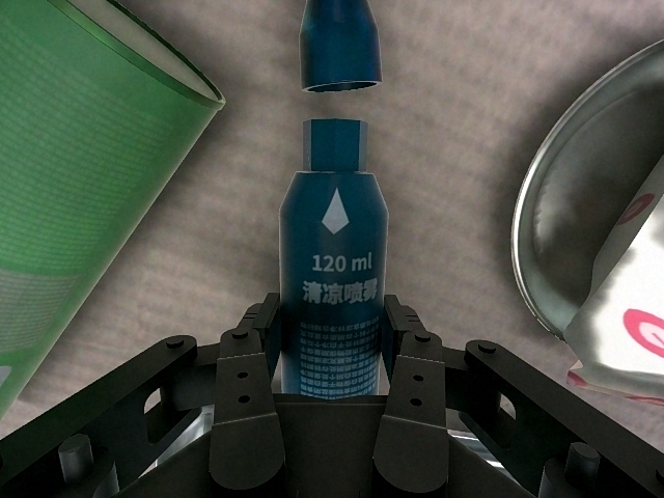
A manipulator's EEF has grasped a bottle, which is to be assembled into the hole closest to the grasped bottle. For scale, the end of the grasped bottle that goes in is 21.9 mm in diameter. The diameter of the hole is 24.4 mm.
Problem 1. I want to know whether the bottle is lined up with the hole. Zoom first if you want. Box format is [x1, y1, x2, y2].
[200, 20, 480, 300]
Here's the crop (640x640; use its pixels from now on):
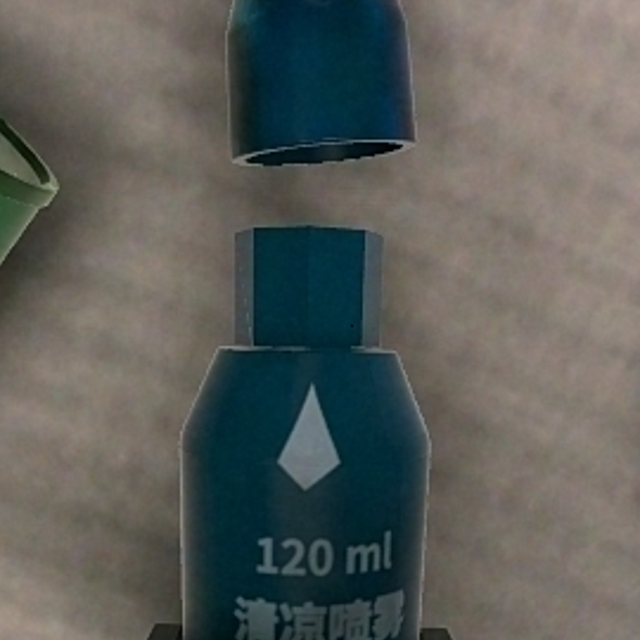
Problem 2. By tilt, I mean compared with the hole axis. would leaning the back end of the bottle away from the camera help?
yes
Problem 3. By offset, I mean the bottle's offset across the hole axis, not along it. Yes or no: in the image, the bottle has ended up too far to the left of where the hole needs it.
Yes
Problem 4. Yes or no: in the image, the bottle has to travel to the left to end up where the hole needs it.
No
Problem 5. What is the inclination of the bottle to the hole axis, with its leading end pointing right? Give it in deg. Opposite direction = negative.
6
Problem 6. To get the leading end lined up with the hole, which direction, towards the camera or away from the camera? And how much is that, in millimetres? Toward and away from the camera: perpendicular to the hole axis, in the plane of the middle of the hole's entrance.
Hard to tell from this view: somewhere between 3.0 mm towards and 12.0 mm away. A closer look or another angle would help.
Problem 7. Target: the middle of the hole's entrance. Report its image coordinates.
(323, 154)
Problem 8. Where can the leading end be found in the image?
(309, 234)
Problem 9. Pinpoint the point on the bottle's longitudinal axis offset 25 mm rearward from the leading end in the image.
(305, 393)
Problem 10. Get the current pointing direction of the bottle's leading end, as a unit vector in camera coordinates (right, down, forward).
[0.02, -0.97, -0.24]
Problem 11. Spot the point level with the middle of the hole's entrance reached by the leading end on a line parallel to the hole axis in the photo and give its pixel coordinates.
(303, 154)
